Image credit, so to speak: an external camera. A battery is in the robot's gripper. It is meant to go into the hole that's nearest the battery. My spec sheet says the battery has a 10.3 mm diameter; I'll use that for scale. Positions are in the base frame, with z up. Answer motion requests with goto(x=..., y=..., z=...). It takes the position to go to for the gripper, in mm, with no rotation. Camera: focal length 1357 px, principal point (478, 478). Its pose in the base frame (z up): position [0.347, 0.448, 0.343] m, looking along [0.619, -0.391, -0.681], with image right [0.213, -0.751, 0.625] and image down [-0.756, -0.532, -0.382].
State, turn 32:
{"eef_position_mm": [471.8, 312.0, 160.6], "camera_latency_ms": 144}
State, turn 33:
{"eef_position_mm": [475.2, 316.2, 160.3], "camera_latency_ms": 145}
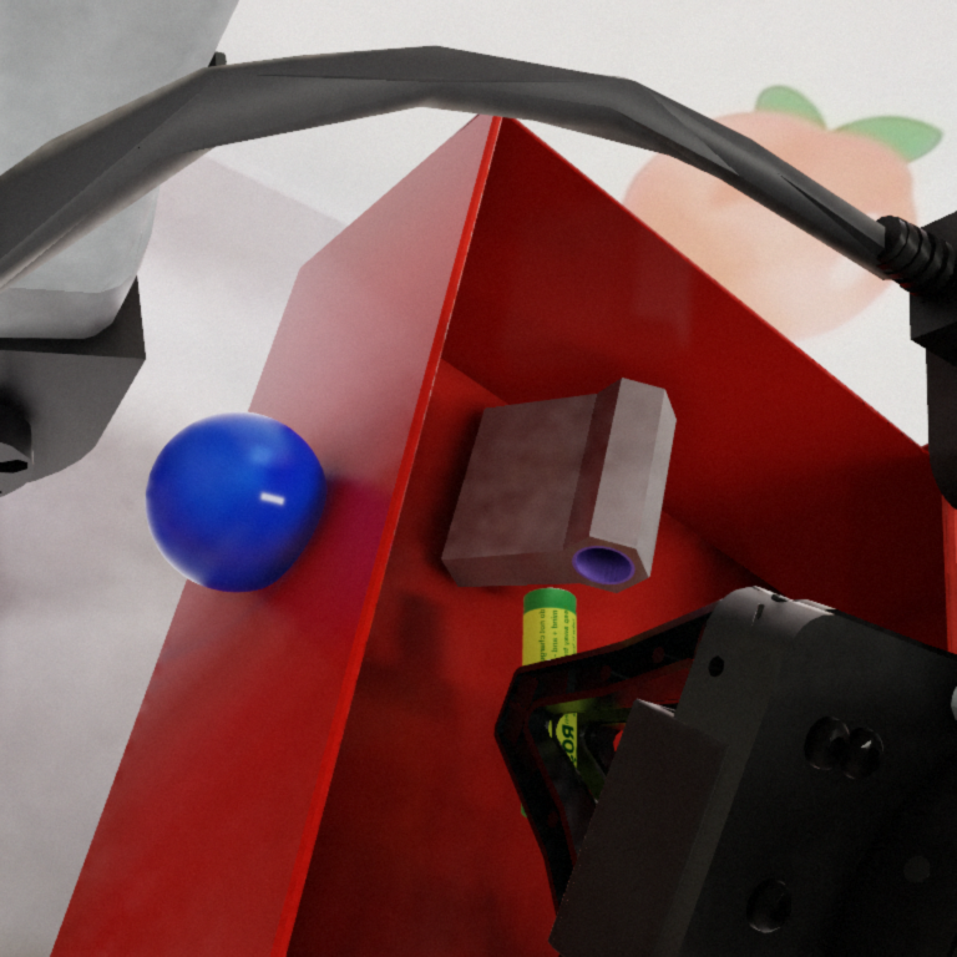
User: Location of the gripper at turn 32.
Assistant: [471.8, 312.0, 160.6]
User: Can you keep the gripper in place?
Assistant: goto(x=475.2, y=316.2, z=160.3)
